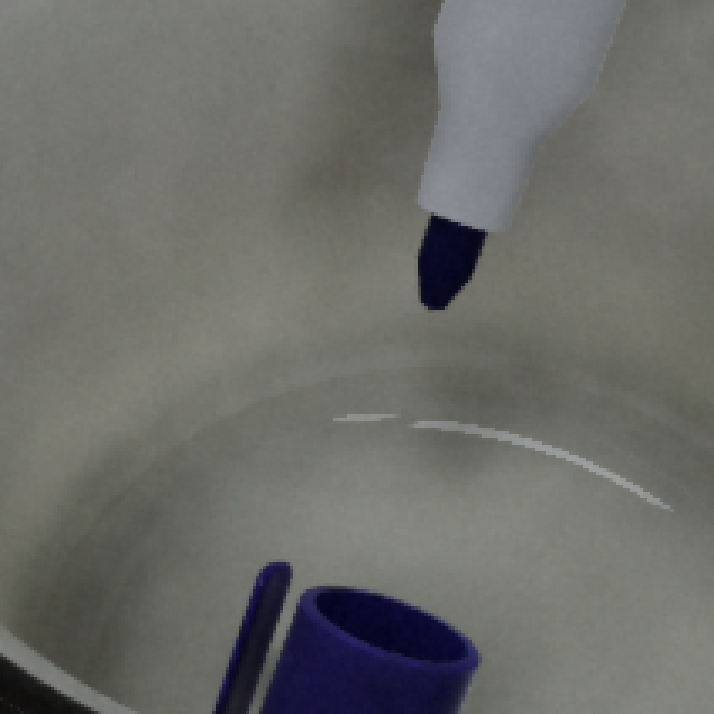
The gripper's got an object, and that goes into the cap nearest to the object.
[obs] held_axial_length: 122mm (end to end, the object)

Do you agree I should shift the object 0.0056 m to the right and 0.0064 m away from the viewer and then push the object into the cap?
Yes. It's already straight, so go ahead.
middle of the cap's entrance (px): x=391, y=625
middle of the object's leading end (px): x=429, y=310
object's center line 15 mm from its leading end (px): x=494, y=119
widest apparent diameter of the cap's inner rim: 160 px
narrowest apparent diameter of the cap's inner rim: 49 px
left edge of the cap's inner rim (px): x=315, y=597
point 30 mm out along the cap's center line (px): x=518, y=281
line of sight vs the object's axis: 79°
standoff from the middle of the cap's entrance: 0.0265 m
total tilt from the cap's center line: 2°
